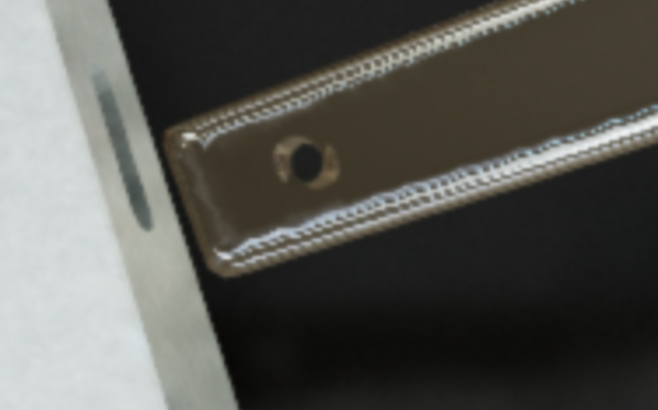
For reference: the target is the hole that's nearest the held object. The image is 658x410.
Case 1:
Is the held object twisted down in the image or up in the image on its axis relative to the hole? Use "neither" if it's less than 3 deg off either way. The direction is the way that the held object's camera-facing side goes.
neither
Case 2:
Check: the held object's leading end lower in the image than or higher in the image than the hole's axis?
lower
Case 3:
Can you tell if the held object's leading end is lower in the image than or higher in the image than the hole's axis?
lower
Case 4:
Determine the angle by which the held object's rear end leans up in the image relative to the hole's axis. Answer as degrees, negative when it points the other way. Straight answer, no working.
4
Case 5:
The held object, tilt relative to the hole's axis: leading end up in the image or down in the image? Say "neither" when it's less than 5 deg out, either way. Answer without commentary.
neither
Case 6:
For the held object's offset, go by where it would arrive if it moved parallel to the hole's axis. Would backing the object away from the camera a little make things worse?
Yes
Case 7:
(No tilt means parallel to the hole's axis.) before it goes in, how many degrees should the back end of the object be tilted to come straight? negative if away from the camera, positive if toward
-7°
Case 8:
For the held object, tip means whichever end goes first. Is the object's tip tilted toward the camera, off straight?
No.
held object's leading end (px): (186, 205)
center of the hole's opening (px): (120, 145)
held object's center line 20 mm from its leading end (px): (367, 140)
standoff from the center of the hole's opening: 1.9 mm
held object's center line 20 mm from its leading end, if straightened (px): (376, 151)
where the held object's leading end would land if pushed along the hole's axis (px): (169, 209)
